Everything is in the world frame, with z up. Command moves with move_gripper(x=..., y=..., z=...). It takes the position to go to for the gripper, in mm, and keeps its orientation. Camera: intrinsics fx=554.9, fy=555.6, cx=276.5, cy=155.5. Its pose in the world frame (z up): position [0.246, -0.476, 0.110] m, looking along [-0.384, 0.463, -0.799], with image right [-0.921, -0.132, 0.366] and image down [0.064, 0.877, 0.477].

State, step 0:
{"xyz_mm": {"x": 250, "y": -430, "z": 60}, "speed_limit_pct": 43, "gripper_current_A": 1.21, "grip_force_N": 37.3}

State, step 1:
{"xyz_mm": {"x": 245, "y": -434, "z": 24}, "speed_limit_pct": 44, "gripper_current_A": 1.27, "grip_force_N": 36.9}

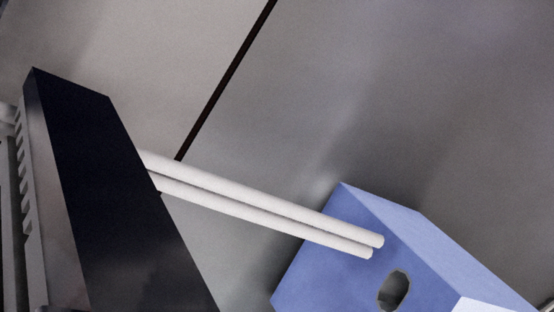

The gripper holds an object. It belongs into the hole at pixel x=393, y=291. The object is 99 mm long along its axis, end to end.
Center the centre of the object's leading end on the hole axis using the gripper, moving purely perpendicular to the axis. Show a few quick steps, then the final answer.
Now at {"x": 245, "y": -434, "z": 24}
Move by {"x": 3, "y": 6, "z": 5}
x: 245 + 3 = 248
y: -434 + 6 = -428
z: 24 + 5 = 29
Answer: move_gripper(x=248, y=-428, z=29)

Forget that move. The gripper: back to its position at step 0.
move_gripper(x=250, y=-430, z=60)
